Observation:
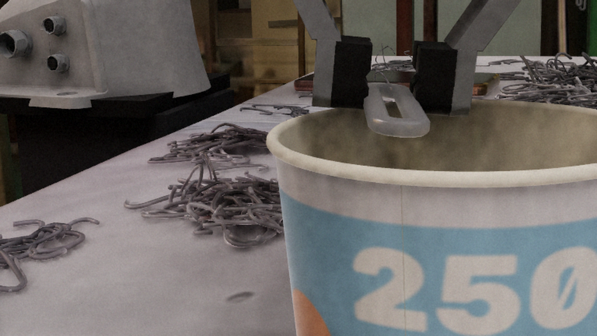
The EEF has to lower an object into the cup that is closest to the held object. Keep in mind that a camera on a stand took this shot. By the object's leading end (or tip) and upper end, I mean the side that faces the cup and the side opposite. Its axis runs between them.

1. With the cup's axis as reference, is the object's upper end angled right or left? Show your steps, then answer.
Leading end at [391, 114]
10 mm back along its center line: [394, 75]
If it were straight, that would be at [390, 74]
The difference has a component of 3.9 px right
At about 3.98 px/mm, that's 3.9 / 3.98 = 1.0 mm
Its upper end leans asin(1.0 / 10) = 6° that way, so its leading end points left
Answer: Right
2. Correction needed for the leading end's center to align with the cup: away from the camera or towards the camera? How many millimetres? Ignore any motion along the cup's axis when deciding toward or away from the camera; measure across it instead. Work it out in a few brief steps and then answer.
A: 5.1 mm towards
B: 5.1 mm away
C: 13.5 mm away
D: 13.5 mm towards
Leading end at [391, 114], cup at [459, 128]
Gap along the axis ≈ 2.9 mm
Pushed straight in, it lands at [391, 125]
Its miss has a component of 3.7 px away from the camera
Scale that way ≈ 0.73 px/mm
Offset = 3.7 / 0.73 = 5.1 mm
Answer: A
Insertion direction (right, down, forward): [0.03, 0.97, 0.23]
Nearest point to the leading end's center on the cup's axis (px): [459, 117]
